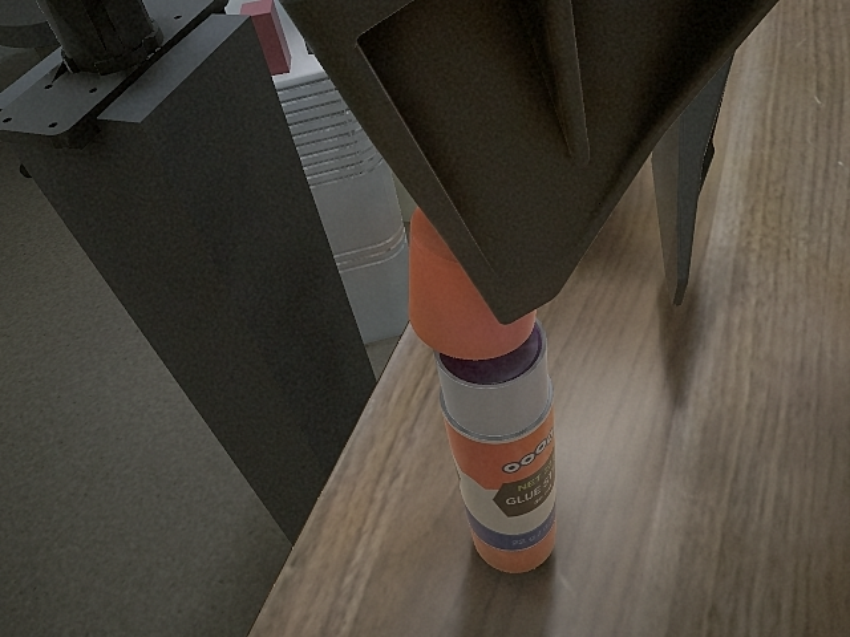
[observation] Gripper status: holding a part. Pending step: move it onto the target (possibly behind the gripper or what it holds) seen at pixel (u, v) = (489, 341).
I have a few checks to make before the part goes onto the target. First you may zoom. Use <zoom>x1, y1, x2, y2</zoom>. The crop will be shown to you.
<zoom>360, 240, 590, 470</zoom>
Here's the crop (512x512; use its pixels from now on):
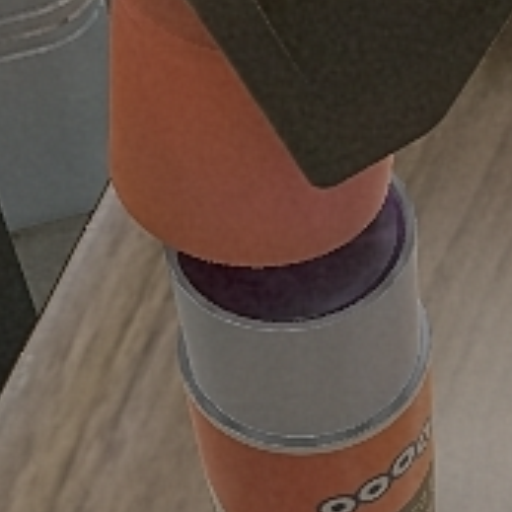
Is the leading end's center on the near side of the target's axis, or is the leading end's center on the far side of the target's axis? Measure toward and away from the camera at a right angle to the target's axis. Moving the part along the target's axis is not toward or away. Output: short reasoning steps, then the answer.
Leading end at (248, 163), target at (288, 226)
Gap along the axis ≈ 5.0 mm
Pushed straight on, it lands at (254, 196)
Its miss has a component of 34.5 px to the far side
Scale that way ≈ 7.82 px/mm
Offset = 34.5 / 7.82 = 4.4 mm
Answer: Far side
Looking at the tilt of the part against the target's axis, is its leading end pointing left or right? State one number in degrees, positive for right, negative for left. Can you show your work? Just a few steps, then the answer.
Leading end at (248, 163)
10 mm back along its center line: (255, 85)
If it were straight, that would be at (237, 91)
The difference has a component of 17.8 px right
At about 10.9 px/mm, that's 17.8 / 10.9 = 1.6 mm
Its top leans asin(1.6 / 10) = 9° that way, so its leading end points left
Answer: -9
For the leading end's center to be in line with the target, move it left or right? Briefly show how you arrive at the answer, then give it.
Leading end at (248, 163), target at (288, 226)
Gap along the axis ≈ 5.0 mm
Pushed straight on, it lands at (254, 196)
Its miss has a component of 29.5 px left
Scale that way ≈ 10.23 px/mm
Offset = 29.5 / 10.23 = 2.9 mm
Answer: Right
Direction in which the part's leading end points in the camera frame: [-0.01, 0.71, 0.71]
